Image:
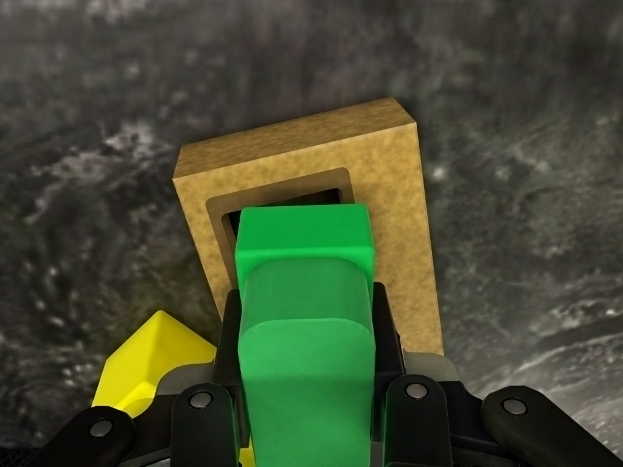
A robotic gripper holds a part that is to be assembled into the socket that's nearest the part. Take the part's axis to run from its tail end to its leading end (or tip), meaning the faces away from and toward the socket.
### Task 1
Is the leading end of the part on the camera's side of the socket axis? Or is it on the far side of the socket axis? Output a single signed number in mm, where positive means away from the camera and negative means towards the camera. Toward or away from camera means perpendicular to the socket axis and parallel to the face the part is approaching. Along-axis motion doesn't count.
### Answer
-6.5
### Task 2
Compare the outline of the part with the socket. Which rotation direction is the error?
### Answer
Clockwise
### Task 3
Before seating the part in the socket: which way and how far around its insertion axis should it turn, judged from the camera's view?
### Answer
counterclockwise 9.3°
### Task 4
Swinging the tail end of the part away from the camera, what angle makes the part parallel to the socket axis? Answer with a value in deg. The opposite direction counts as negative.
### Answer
-7.8
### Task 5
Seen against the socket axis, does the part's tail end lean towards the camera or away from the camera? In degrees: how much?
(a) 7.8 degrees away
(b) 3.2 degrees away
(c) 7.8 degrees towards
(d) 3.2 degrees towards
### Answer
a
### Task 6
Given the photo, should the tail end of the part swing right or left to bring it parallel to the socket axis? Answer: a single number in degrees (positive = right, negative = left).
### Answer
+6.6
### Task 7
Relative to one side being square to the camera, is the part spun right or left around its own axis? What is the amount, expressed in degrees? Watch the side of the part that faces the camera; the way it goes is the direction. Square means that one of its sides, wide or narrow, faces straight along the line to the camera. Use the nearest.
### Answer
1.4 degrees left
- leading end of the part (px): [308, 299]
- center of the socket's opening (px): [305, 297]
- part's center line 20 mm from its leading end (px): [309, 353]
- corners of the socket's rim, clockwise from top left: [219, 215], [341, 186], [376, 366], [274, 390]
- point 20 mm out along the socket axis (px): [312, 338]
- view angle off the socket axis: 34.3 degrees
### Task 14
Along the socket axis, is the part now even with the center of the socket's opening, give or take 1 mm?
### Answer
no
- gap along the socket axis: 10.6 mm
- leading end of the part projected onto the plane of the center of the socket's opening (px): [304, 279]
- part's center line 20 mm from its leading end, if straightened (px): [316, 344]
